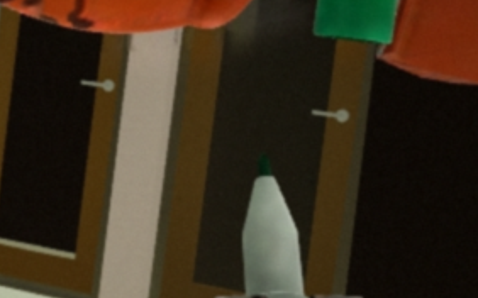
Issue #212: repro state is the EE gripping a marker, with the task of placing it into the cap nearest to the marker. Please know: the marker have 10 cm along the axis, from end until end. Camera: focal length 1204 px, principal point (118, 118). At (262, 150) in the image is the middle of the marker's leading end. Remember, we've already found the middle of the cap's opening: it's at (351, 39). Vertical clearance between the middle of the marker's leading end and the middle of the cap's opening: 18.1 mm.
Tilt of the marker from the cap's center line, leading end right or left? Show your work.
Leading end at (262, 150)
20 mm back along its center line: (272, 271)
If it were straight, that would be at (245, 275)
The difference has a component of 27.7 px right
At about 6.59 px/mm, that's 27.7 / 6.59 = 4.2 mm
Its back end leans asin(4.2 / 20) = 12° that way, so its leading end points left
Answer: left
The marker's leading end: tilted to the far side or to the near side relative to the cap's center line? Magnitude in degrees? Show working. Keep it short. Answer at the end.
If it were straight, the marker would be seen about 93° from end-on
It's seen about 65° from end-on
Its back end leans 93 - 65 = 28° to the near side, so its leading end points to the far side
Answer: 28° to the far side
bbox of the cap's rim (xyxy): [318, 34, 385, 43]
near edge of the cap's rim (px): (353, 37)
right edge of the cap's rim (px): (386, 43)
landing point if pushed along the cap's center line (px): (278, 35)
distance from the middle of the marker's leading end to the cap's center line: 22.2 mm
